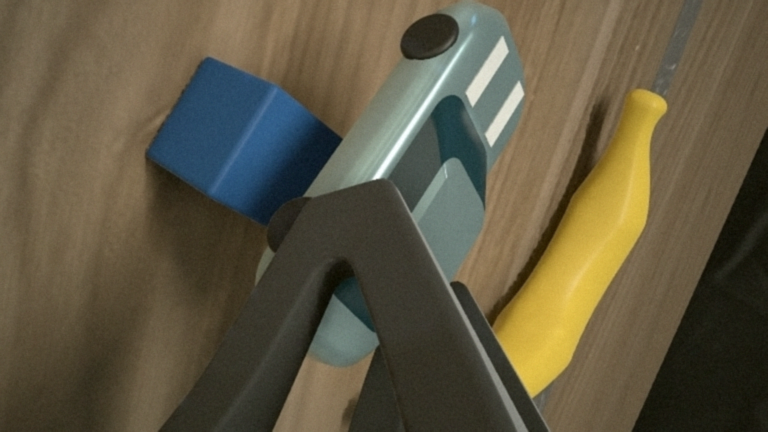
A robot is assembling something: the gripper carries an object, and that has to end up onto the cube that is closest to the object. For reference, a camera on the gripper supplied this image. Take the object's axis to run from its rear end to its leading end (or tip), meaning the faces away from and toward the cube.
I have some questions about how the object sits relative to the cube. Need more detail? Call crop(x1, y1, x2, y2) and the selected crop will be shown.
crop(90, 20, 490, 420)
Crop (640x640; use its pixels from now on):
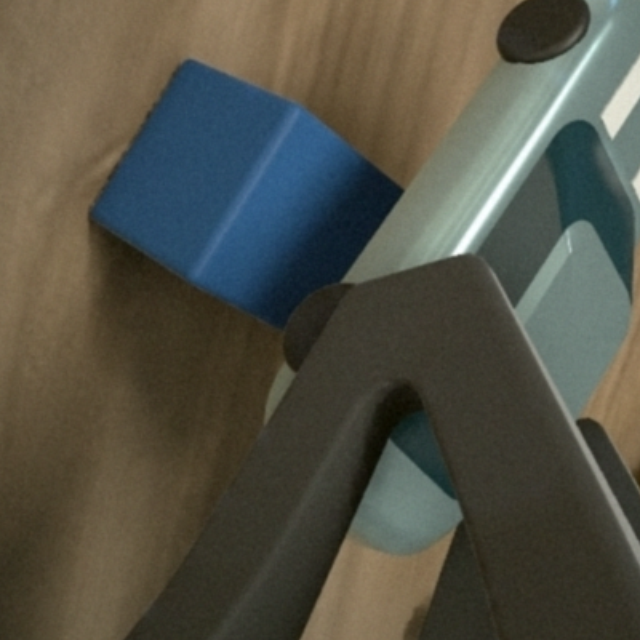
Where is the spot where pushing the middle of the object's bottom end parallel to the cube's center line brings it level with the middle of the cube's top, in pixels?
(357, 192)
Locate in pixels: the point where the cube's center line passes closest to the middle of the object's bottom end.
(412, 290)
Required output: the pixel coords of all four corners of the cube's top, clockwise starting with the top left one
(297, 98), (414, 192), (319, 353), (185, 285)
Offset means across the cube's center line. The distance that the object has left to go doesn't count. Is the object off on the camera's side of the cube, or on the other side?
the other side
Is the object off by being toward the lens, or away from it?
Away from the lens, 4 mm.
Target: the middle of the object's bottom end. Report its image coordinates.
(462, 241)
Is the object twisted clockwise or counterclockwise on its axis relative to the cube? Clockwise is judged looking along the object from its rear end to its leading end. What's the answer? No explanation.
clockwise
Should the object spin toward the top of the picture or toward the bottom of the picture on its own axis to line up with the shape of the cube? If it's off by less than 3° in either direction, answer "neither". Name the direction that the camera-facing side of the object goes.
down
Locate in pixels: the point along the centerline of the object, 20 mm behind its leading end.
(598, 285)
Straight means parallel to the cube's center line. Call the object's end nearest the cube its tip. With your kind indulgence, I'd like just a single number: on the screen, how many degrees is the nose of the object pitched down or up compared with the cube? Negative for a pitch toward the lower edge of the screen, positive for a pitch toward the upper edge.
-6°
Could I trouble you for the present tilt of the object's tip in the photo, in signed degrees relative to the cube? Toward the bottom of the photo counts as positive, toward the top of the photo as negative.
+6°
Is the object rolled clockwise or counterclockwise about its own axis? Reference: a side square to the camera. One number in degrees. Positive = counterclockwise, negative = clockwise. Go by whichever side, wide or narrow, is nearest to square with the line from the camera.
-25
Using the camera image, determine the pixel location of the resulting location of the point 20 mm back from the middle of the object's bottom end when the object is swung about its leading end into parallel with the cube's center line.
(591, 303)
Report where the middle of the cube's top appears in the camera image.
(309, 235)
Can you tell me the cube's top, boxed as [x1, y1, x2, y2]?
[185, 98, 414, 353]
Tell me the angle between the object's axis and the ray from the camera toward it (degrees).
51°
